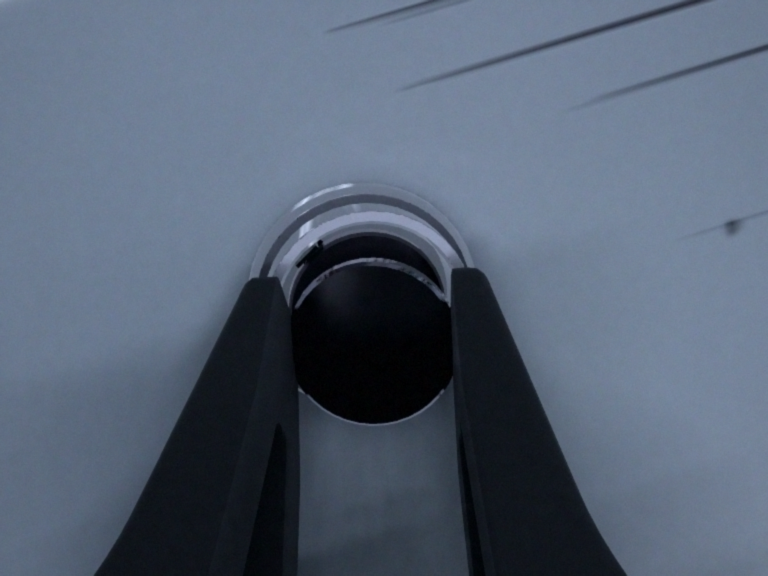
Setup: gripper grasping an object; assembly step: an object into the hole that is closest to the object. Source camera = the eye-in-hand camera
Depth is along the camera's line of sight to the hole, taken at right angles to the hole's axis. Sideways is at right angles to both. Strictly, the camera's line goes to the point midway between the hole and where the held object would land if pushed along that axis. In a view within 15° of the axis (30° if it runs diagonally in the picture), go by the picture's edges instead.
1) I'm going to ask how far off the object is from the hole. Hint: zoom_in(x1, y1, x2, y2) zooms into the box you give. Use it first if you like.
zoom_in(170, 40, 580, 450)
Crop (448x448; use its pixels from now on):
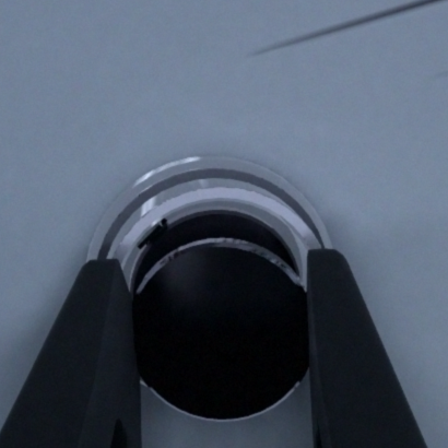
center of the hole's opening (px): (219, 300)
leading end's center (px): (222, 325)
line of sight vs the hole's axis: 20 degrees
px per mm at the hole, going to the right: 9.0
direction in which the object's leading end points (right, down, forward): [0.03, -0.26, 0.97]
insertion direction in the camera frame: [-0.14, -0.28, 0.95]
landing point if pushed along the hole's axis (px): (219, 317)
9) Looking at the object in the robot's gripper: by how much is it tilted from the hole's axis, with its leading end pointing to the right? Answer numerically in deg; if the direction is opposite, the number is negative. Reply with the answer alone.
9
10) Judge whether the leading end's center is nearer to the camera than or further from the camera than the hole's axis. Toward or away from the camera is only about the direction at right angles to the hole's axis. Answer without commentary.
further
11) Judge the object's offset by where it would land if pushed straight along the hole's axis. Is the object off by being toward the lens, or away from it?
Away from the lens, 1.9 mm.
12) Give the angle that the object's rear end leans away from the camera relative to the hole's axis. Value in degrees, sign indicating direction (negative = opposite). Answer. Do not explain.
-5
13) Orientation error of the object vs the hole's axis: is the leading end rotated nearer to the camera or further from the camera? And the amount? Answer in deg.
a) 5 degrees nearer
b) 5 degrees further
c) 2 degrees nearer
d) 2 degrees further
b
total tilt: 10 degrees
